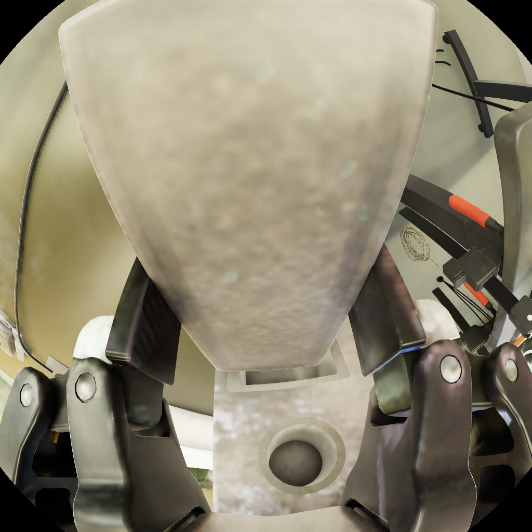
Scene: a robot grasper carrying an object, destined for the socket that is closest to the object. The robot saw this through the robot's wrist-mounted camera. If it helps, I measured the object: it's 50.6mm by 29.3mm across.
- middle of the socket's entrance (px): (286, 357)
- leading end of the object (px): (266, 343)
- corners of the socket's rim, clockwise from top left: (238, 339), (324, 331), (338, 374), (239, 385)
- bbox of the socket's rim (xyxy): [238, 331, 338, 385]
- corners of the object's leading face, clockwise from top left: (218, 320), (311, 314), (319, 365), (216, 372)
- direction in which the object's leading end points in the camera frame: [0.03, 0.65, 0.76]
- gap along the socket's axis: 15.7 mm
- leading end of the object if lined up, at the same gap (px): (287, 341)
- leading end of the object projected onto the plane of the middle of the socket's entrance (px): (267, 359)
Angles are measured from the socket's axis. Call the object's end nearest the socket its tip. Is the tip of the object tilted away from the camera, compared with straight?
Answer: Yes
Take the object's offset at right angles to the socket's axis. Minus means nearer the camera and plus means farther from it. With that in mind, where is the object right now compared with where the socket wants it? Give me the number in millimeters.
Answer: -1.5 mm
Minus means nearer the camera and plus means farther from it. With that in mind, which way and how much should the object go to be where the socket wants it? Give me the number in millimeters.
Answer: +1.5 mm
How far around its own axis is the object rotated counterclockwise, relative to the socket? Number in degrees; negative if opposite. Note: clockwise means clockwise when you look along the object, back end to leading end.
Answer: -2
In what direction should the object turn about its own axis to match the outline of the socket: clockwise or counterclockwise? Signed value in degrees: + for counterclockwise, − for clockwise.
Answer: 2
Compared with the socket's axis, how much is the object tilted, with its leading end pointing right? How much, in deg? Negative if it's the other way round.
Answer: -1
